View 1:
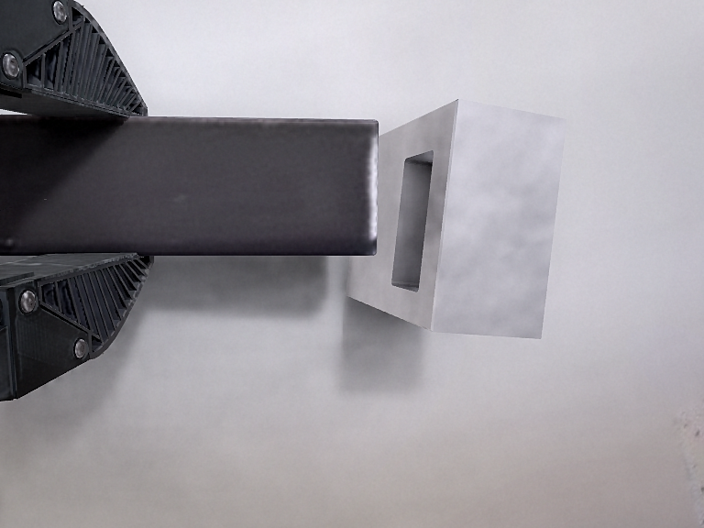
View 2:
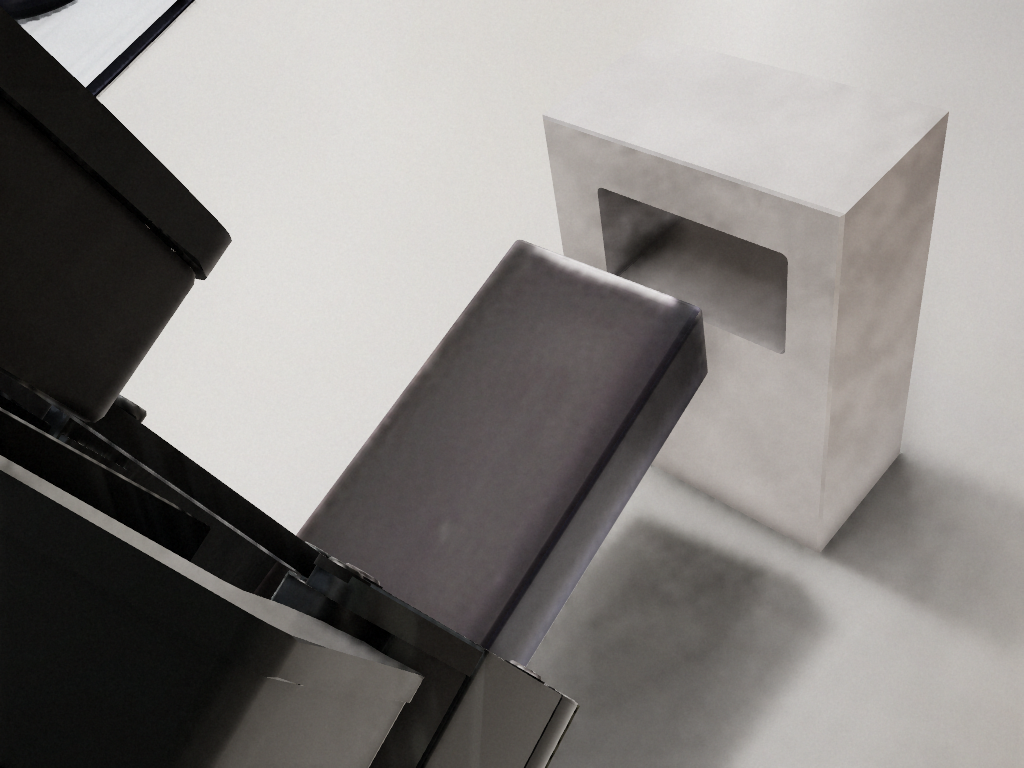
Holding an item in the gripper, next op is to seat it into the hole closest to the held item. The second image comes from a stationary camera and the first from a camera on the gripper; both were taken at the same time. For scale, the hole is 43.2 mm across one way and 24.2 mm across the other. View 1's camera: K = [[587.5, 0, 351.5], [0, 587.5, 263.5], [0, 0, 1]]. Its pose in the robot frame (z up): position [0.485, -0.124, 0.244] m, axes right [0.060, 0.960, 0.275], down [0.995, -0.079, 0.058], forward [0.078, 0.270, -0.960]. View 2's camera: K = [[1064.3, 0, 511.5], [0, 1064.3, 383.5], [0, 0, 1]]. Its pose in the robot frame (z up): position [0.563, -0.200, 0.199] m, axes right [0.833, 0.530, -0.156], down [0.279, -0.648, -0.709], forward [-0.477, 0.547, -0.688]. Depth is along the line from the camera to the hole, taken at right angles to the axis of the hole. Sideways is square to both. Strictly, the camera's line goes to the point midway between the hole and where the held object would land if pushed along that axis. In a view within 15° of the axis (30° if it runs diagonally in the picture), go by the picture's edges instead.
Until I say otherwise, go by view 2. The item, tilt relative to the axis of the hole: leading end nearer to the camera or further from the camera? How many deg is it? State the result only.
Nearer, 6 degrees
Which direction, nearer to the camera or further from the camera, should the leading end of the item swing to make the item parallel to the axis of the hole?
Further
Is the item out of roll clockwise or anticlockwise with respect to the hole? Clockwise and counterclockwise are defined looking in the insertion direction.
Clockwise
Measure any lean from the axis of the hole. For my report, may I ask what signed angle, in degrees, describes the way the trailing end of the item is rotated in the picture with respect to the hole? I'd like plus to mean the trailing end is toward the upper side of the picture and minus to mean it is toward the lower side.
-12°
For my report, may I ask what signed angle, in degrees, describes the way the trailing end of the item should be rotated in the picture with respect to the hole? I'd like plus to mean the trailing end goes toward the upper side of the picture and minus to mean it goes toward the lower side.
+12°
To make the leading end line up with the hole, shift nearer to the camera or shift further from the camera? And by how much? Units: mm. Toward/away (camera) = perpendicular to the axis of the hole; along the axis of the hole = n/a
Nearer, 9.2 mm
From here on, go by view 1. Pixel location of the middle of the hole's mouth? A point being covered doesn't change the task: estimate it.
(411,221)
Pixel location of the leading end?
(374,188)
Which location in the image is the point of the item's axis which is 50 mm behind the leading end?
(216,186)
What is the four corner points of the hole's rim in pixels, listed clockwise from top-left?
(404,158), (434,149), (418,292), (391,285)
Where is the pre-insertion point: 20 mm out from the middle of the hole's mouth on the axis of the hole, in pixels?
(351,214)
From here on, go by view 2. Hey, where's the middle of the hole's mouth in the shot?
(689,269)
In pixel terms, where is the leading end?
(613,303)
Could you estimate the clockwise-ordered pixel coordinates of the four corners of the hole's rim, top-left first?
(596,185), (788,255), (785,356), (608,280)
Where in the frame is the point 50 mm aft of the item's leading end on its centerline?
(474,508)
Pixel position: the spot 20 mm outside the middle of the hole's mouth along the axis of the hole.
(625,327)
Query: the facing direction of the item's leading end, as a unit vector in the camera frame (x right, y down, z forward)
[0.54, -0.76, 0.36]
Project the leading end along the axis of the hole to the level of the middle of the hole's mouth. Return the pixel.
(650,270)
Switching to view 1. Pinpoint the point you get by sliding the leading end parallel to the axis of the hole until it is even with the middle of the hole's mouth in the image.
(409,192)
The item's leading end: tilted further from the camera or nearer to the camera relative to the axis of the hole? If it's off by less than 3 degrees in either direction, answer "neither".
Nearer
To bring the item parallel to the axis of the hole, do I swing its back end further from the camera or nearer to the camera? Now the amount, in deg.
Nearer, 12 degrees
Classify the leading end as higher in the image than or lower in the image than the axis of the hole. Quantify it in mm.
Higher, 9.2 mm
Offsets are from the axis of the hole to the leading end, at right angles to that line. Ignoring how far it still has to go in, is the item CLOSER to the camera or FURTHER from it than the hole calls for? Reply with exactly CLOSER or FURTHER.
FURTHER
